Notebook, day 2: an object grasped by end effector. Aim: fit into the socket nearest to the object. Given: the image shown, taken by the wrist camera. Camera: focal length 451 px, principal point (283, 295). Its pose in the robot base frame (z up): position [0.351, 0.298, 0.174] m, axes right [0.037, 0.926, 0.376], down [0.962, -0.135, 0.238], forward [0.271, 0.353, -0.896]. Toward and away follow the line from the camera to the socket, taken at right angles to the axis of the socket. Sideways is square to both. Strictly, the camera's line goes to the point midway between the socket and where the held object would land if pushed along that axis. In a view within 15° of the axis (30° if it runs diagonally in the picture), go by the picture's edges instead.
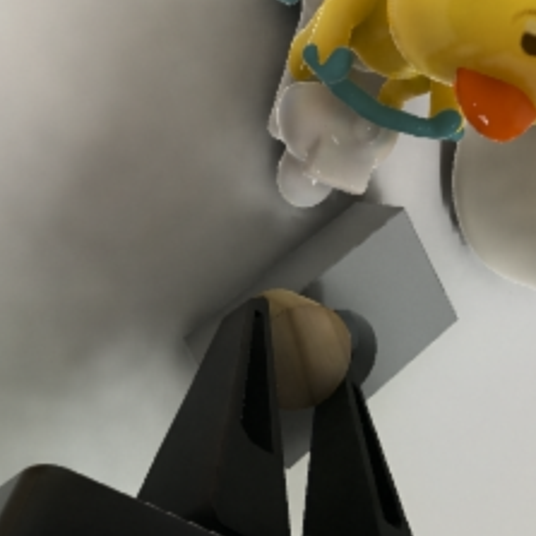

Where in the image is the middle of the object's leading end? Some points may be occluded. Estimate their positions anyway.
(274, 336)
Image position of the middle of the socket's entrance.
(334, 356)
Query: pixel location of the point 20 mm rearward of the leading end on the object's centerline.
(301, 356)
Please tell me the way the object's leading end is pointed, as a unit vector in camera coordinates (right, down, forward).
[-0.40, -0.20, 0.89]
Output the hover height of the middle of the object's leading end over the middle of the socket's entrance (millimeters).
1 mm
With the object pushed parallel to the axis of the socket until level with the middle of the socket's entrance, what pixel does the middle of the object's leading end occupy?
(273, 335)
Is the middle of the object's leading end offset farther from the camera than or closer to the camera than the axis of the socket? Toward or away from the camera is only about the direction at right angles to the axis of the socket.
closer
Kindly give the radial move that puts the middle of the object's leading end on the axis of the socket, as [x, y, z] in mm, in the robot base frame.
[11.9, 22.5, 0.0]
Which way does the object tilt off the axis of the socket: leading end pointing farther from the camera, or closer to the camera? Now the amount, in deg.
0°
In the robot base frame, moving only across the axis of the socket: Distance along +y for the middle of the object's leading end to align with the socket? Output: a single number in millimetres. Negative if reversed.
22
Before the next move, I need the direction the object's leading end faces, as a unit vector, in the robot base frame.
[0.03, -0.03, -1.00]
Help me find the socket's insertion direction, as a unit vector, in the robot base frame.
[0.00, 0.00, -1.00]
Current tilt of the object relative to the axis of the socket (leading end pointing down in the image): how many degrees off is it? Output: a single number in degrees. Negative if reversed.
3
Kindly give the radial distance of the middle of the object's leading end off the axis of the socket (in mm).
25 mm
